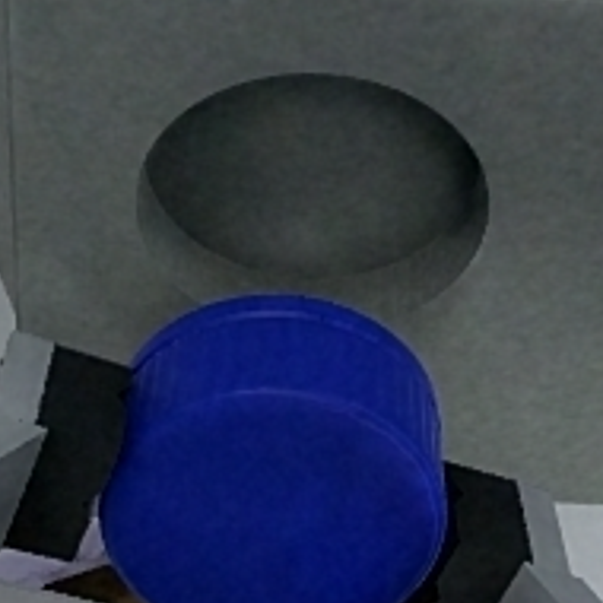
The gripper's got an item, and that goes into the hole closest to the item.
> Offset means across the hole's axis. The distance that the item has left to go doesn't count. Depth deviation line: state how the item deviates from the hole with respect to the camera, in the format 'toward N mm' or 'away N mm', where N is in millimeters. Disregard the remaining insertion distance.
away 16.9 mm
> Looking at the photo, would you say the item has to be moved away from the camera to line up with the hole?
No
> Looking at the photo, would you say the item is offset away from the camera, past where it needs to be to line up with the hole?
Yes
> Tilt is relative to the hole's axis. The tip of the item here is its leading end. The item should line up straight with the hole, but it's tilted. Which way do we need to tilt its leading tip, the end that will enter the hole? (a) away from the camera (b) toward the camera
b
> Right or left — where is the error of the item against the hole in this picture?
Left
